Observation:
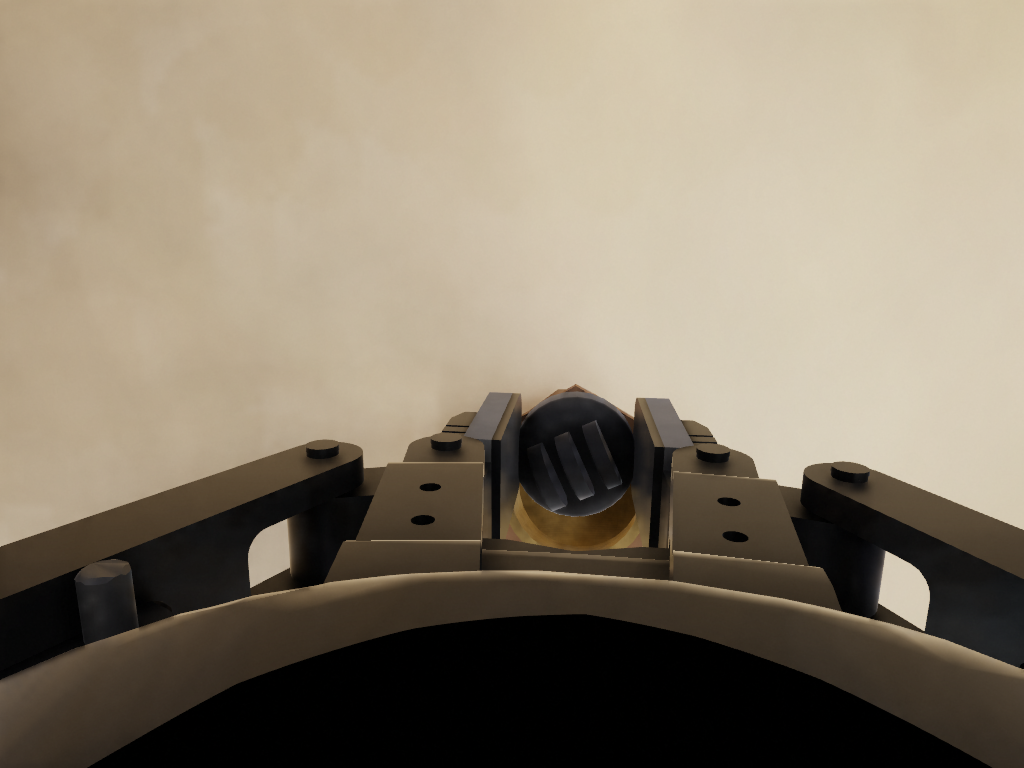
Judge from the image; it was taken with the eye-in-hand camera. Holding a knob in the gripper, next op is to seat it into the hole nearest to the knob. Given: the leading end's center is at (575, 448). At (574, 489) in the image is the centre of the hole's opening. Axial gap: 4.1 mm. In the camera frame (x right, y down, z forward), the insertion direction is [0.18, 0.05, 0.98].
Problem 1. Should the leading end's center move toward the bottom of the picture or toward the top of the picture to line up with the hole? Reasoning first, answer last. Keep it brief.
Leading end at (575, 448), hole at (574, 489)
Gap along the axis ≈ 4.1 mm
Pushed straight in, it lands at (576, 447)
Its miss has a component of 42.1 px toward the top of the picture
Scale that way ≈ 4.29 px/mm
Offset = 42.1 / 4.29 = 9.8 mm
So: down

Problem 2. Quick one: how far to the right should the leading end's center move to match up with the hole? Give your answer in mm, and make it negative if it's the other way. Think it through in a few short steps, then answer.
Leading end at (575, 448), hole at (574, 489)
Gap along the axis ≈ 4.1 mm
Pushed straight in, it lands at (576, 447)
Its miss has a component of 2.1 px to the right
Scale that way ≈ 4.27 px/mm
Offset = 2.1 / 4.27 = 0.5 mm
So: -0.5

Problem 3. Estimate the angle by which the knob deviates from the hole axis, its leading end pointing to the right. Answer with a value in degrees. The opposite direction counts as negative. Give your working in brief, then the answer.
Leading end at (575, 448)
20 mm back along its center line: (574, 474)
If it were straight, that would be at (565, 452)
The difference has a component of 8.3 px to the right
At about 4.98 px/mm, that's 8.3 / 4.98 = 1.7 mm
Its tail end leans asin(1.7 / 20) = 5° that way, so its leading end points to the left
So: -5

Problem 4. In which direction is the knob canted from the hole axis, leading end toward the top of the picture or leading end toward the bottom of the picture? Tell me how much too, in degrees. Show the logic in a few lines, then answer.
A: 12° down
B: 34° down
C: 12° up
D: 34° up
Leading end at (575, 448)
20 mm back along its center line: (574, 474)
If it were straight, that would be at (565, 452)
The difference has a component of 21.5 px toward the bottom of the picture
At about 5.01 px/mm, that's 21.5 / 5.01 = 4.3 mm
Its tail end leans asin(4.3 / 20) = 12° that way, so its leading end points toward the top of the picture
So: C
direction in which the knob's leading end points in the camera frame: [0.10, -0.17, 0.98]
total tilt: 13°
